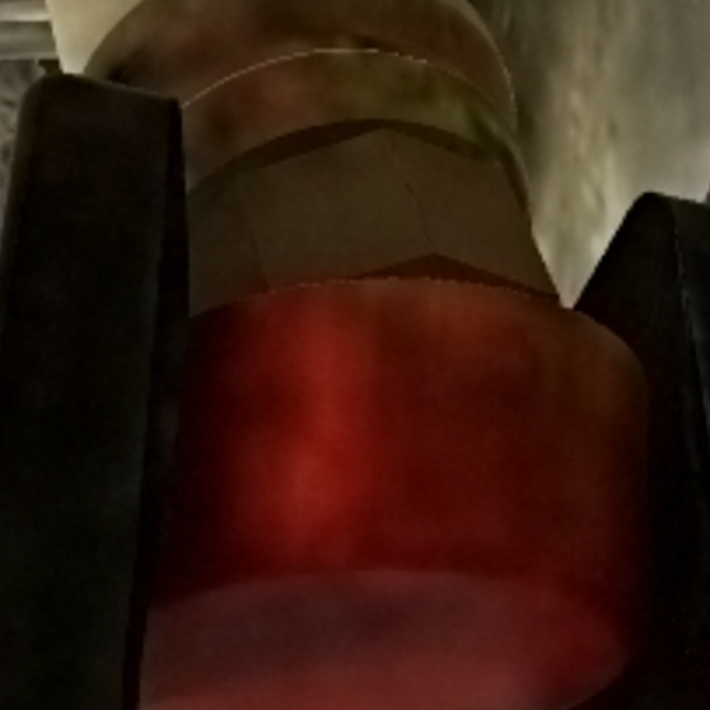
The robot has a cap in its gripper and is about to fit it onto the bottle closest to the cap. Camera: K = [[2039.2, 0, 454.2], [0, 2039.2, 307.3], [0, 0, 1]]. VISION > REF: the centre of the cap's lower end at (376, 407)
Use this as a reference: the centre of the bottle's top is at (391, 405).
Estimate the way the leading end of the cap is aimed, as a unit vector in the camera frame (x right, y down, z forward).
[-0.03, -0.85, 0.52]
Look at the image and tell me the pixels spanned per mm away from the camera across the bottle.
12.6
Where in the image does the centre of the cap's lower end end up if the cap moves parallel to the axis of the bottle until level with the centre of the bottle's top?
(351, 334)
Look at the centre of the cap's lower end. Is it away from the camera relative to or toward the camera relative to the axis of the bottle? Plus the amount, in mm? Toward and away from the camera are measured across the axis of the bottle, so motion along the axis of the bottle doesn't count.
toward, 6.1 mm
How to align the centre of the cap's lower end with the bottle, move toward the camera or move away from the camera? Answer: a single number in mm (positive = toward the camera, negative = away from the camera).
-6.1
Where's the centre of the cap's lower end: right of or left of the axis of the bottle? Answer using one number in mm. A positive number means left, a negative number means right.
0.8
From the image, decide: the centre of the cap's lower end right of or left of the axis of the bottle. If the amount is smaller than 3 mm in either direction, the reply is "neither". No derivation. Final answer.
neither
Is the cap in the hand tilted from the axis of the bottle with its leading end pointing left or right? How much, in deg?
right, 16°
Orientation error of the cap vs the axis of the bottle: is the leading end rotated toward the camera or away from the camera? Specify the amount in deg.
toward, 11°
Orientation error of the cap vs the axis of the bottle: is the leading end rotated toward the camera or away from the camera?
toward
